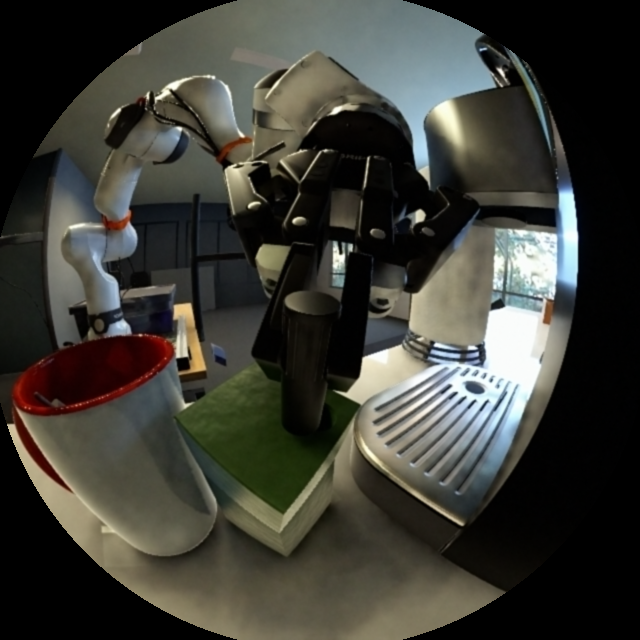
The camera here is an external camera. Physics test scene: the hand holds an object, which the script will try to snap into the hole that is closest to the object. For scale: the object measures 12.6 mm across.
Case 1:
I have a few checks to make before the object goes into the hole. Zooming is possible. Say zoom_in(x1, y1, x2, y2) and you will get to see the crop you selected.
zoom_in(180, 290, 380, 490)
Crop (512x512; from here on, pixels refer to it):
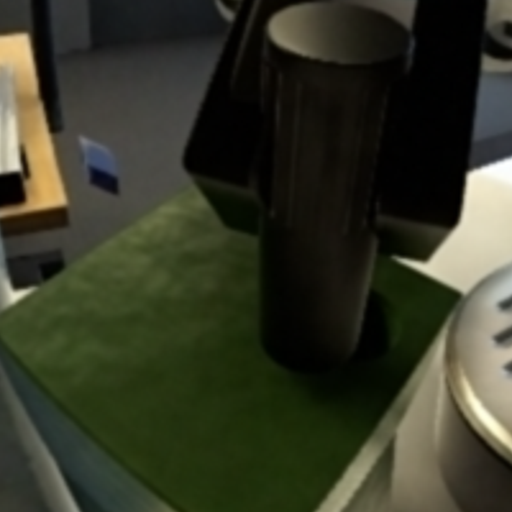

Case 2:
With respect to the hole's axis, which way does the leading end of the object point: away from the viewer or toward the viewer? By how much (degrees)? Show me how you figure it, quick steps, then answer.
Leading end at (308, 333)
30 mm back along its center line: (327, 145)
If it were straight, that would be at (345, 147)
The difference has a component of 2.2 px toward the viewer
At about 6.24 px/mm, that's 2.2 / 6.24 = 0.4 mm
Its tail end leans asin(0.4 / 30) = 1° that way, so its leading end points away from the viewer
Answer: away, 1°

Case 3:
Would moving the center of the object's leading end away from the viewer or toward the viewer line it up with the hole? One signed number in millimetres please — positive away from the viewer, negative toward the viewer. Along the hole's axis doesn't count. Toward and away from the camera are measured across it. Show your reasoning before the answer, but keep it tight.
Leading end at (308, 333), hole at (352, 320)
Gap along the axis ≈ 3.3 mm
Pushed straight in, it lands at (305, 347)
Its miss has a component of 36.9 px toward the viewer
Scale that way ≈ 5.83 px/mm
Offset = 36.9 / 5.83 = 6.3 mm
Answer: +6.3

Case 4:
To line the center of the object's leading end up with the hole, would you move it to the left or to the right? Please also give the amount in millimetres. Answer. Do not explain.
right, 5.2 mm

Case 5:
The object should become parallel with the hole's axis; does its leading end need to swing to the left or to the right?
left

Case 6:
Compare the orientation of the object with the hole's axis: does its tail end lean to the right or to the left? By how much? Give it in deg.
left, 3°

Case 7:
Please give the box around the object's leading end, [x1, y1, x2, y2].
[258, 296, 357, 374]

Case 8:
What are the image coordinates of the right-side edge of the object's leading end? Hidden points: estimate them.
(357, 343)

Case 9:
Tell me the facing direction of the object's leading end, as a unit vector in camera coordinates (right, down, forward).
[-0.11, 0.87, 0.48]
